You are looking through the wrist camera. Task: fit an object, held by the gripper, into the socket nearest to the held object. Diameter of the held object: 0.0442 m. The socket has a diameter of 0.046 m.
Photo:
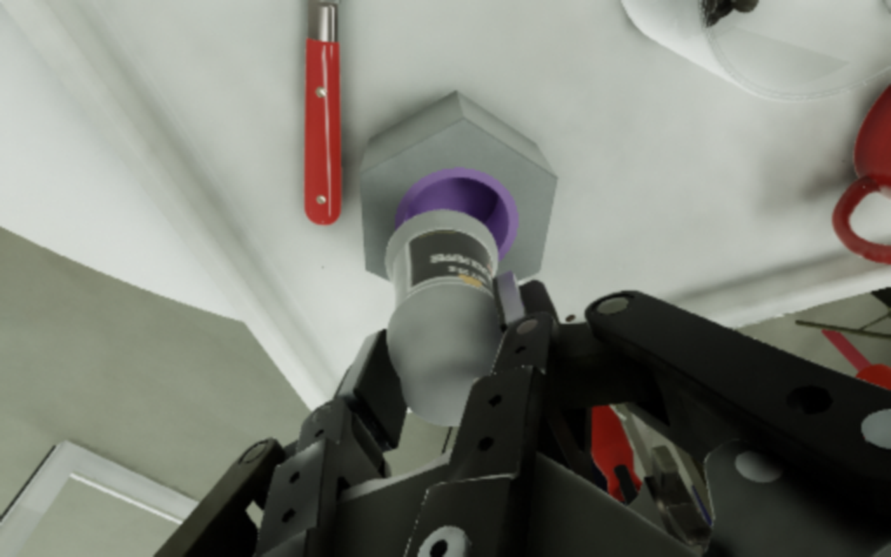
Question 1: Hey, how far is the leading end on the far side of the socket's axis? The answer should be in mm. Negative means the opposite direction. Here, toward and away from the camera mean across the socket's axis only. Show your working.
Leading end at (441, 259), socket at (456, 227)
Gap along the axis ≈ 23.9 mm
Pushed straight in, it lands at (439, 230)
Its miss has a component of 1.2 px away from the camera
Scale that way ≈ 2.01 px/mm
Offset = 1.2 / 2.01 = 0.6 mm
Answer: 0.6
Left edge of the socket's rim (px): (404, 232)
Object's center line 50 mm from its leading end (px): (449, 345)
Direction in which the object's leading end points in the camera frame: [-0.05, -0.56, 0.82]
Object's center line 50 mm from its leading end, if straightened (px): (448, 346)
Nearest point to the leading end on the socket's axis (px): (460, 256)
